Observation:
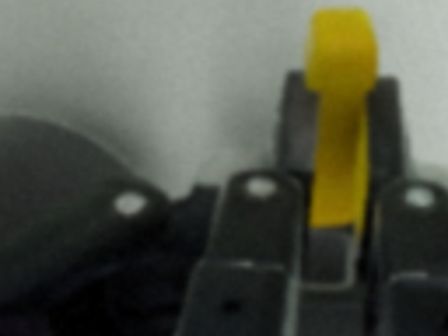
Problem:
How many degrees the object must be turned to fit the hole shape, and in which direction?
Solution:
8° clockwise

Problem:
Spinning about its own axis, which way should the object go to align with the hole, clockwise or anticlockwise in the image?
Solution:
It should go clockwise.

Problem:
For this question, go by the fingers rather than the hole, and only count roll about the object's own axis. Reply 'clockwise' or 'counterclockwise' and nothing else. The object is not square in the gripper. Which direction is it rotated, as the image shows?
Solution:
counterclockwise

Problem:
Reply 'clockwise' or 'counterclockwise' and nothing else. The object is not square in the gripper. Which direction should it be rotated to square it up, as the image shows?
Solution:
clockwise

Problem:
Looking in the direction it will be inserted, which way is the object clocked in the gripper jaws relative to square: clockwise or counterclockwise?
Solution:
Counterclockwise

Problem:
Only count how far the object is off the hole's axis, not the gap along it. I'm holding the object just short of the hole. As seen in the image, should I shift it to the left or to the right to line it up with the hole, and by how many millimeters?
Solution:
To the left, 1.8 mm

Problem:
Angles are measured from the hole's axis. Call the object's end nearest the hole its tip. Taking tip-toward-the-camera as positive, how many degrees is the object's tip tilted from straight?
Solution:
-2 degrees
